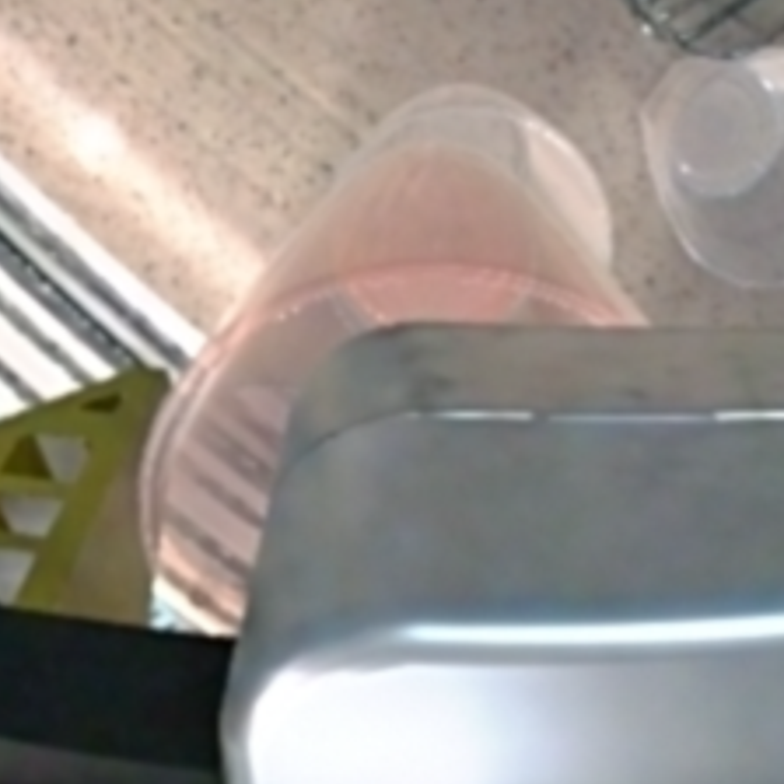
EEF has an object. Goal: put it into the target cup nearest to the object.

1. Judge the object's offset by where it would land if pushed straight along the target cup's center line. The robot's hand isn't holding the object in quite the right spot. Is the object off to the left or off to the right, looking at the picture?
It's off to the left.
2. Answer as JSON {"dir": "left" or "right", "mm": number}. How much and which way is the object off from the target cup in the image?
{"dir": "left", "mm": 9.1}
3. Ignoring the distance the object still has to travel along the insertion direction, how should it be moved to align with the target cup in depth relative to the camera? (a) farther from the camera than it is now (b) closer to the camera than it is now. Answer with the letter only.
a
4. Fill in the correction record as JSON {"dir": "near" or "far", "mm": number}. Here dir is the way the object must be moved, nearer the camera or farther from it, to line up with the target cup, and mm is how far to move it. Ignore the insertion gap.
{"dir": "far", "mm": 3.7}
